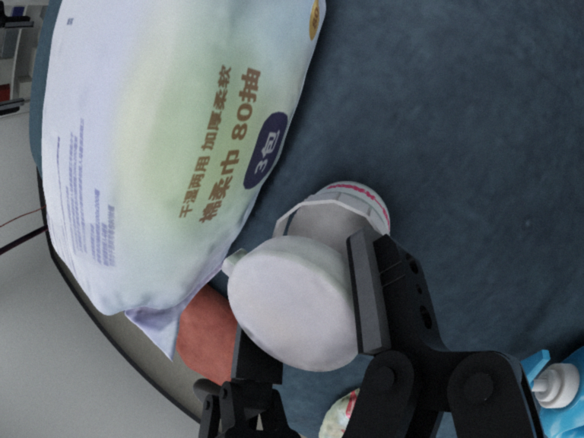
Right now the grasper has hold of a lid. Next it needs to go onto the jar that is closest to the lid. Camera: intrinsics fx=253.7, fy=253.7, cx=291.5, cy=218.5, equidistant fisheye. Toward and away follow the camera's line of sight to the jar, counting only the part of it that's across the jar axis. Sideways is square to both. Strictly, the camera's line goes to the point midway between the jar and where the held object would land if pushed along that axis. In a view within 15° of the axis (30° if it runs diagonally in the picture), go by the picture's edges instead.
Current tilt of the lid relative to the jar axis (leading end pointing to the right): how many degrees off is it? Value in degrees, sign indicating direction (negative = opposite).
5
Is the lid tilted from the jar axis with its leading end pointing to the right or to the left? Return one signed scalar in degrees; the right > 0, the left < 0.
5
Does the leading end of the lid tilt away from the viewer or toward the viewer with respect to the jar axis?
Toward
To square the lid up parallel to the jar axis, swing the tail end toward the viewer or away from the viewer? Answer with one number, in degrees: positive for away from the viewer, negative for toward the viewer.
-3
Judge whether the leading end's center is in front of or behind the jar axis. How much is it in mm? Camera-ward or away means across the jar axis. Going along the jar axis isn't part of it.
Behind, 10.3 mm
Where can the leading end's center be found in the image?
[304, 299]
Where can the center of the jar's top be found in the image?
[326, 260]
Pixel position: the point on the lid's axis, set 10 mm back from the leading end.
[291, 315]
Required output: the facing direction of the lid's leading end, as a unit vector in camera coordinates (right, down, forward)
[0.48, -0.34, 0.81]
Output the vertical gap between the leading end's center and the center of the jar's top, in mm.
15.1 mm
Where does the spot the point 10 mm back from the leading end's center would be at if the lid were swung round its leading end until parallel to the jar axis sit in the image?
[294, 316]
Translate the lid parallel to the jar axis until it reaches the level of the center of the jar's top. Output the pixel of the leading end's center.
[316, 278]
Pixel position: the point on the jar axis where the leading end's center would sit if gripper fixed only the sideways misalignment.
[315, 280]
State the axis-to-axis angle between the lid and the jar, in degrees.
6 degrees
